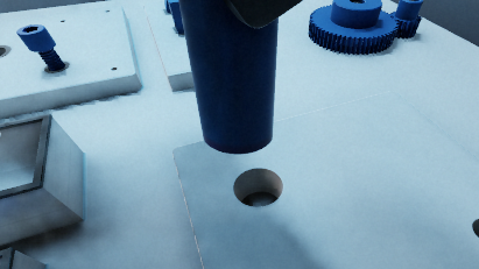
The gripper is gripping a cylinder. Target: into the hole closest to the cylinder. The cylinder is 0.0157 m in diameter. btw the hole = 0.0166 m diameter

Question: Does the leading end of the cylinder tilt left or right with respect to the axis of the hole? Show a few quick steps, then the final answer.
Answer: Leading end at x=238, y=136
20 mm back along its center line: x=232, y=30
If it were straight, that would be at x=223, y=37
The difference has a component of 9.4 px right
At about 6.05 px/mm, that's 9.4 / 6.05 = 1.6 mm
Its top leans asin(1.6 / 20) = 5° that way, so its leading end points left
Answer: Left
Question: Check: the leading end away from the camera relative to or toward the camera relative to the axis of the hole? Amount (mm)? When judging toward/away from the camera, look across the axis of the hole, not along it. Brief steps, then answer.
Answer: Leading end at x=238, y=136, hole at x=258, y=186
Gap along the axis ≈ 27.4 mm
Pushed straight in, it lands at x=249, y=204
Its miss has a component of 16.7 px toward the camera
Scale that way ≈ 2.39 px/mm
Offset = 16.7 / 2.39 = 7.0 mm
Answer: 7.0 mm toward
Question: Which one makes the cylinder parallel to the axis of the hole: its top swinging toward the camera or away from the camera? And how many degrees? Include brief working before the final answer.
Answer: If it were straight, the cylinder would be seen about 51° from end-on
It's seen about 60° from end-on
Its top leans 60 - 51 = 9° away from the camera, so its leading end points toward the camera
Answer: 9° toward
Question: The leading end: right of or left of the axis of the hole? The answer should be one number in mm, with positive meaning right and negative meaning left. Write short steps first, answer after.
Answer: Leading end at x=238, y=136, hole at x=258, y=186
Gap along the axis ≈ 27.4 mm
Pushed straight in, it lands at x=249, y=204
Its miss has a component of 11.1 px left
Scale that way ≈ 3.01 px/mm
Offset = 11.1 / 3.01 = 3.7 mm
Answer: -3.7
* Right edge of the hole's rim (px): x=282, y=183
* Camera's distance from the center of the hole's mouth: 8.4 cm
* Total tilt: 10°
